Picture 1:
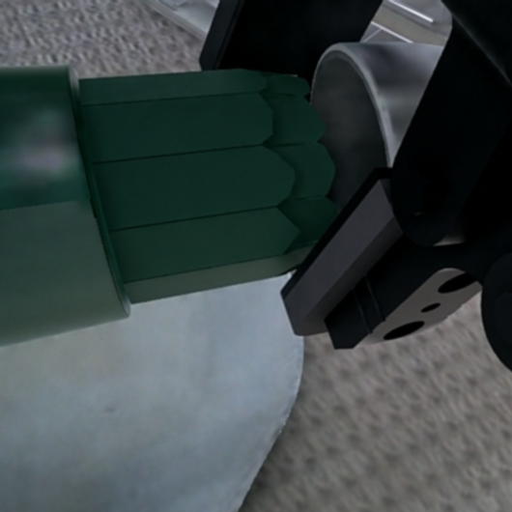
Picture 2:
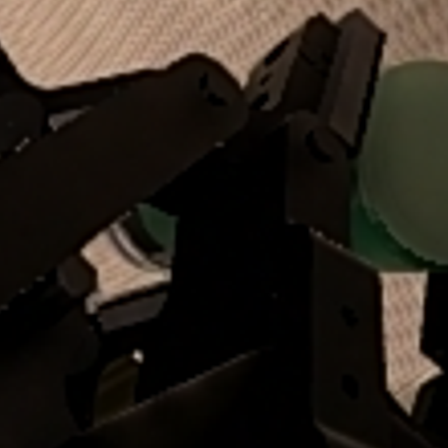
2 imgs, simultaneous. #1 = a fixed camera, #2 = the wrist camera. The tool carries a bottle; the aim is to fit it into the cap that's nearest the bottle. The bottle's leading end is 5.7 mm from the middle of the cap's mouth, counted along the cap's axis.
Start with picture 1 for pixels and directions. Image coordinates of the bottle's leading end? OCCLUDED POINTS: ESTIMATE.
(315, 168)
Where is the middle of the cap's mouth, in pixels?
(348, 163)
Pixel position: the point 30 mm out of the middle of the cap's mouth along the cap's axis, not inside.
(156, 188)
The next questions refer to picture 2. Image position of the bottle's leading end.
(190, 195)
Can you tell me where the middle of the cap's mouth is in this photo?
(182, 197)
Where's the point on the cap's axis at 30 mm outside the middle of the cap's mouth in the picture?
(225, 186)
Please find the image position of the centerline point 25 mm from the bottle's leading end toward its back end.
(237, 189)
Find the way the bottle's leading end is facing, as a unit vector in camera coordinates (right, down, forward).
[-0.49, 0.13, 0.86]
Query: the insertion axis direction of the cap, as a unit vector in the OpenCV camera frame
[-0.41, 0.17, 0.90]
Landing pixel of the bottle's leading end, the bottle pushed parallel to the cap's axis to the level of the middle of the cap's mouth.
(183, 197)
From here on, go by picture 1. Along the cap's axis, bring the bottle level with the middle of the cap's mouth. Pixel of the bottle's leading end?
(347, 164)
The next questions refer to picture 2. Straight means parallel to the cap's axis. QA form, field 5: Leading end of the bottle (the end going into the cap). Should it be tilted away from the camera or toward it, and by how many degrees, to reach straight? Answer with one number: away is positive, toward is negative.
5°
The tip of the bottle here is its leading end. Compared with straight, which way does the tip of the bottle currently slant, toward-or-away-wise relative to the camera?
Toward the camera
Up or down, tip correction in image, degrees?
Down 3°
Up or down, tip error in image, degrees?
Up 3°
